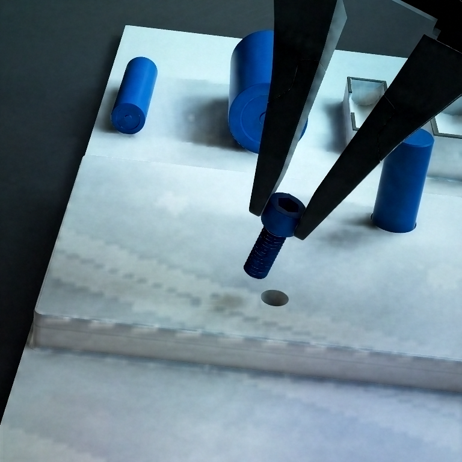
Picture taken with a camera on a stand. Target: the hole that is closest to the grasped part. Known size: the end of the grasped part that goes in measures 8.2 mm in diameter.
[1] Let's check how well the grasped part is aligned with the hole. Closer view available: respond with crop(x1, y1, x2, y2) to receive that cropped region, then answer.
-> crop(210, 210, 360, 360)
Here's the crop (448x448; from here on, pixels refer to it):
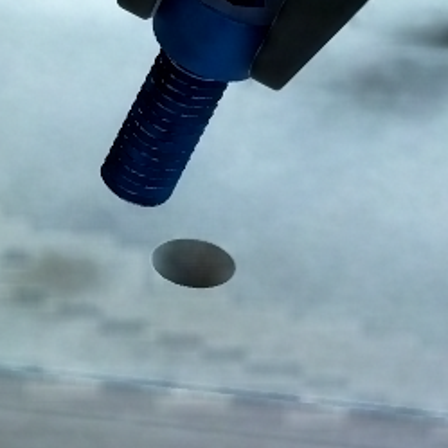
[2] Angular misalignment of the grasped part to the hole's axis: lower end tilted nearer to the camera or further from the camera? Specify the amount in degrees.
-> 3.8° further
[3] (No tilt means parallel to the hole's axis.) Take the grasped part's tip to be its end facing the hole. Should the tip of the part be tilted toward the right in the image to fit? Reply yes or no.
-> yes
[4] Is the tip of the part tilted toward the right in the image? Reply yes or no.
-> no
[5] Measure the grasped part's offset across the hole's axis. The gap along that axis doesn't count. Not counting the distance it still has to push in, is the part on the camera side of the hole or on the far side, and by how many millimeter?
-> On the far side, 1.7 mm.
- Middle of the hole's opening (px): (193, 262)
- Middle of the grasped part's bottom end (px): (134, 184)
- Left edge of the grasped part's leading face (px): (99, 171)
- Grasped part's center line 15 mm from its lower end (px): (186, 82)
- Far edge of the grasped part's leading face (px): (138, 162)
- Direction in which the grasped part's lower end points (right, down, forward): [-0.36, 0.74, 0.57]
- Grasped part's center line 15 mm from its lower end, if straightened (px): (151, 67)
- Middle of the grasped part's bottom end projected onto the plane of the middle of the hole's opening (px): (126, 243)
